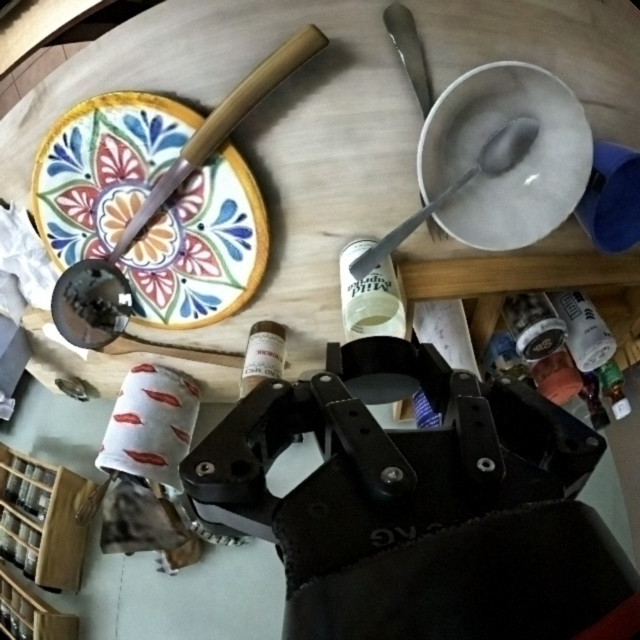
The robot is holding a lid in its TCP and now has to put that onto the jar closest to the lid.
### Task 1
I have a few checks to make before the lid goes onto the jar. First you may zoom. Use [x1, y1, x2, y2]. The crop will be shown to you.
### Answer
[230, 200, 480, 450]
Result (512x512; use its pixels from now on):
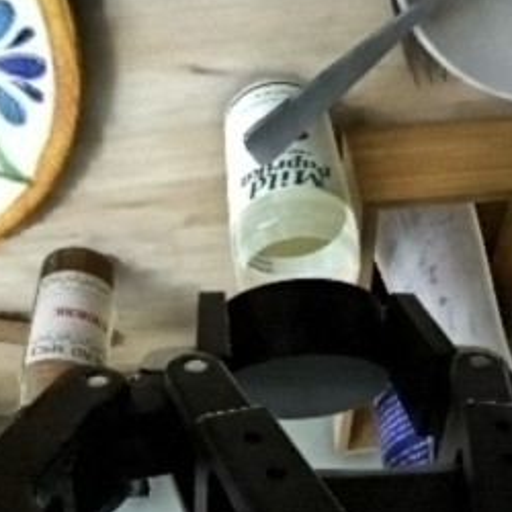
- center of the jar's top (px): [299, 276]
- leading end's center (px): [298, 322]
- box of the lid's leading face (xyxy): [212, 277, 383, 358]
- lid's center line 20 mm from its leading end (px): [302, 388]
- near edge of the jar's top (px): [293, 233]
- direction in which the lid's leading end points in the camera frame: [0.02, -0.82, 0.57]
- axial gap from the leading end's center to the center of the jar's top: 37 mm
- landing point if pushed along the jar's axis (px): [286, 229]
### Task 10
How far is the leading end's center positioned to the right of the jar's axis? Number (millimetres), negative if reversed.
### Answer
-2
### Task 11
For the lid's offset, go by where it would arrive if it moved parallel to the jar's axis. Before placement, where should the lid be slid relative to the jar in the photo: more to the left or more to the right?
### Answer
It should be slid more to the right.
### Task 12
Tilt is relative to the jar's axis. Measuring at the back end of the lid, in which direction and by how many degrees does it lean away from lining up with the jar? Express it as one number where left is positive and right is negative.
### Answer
+1.8°
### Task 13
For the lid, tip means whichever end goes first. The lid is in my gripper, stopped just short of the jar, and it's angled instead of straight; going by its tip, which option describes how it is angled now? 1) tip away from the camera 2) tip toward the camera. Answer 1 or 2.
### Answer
2
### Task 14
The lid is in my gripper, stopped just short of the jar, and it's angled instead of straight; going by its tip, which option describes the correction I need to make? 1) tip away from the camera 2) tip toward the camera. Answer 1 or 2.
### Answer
1
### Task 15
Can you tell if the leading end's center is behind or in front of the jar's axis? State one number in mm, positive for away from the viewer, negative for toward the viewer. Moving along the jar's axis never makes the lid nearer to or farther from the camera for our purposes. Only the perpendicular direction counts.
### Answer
-25
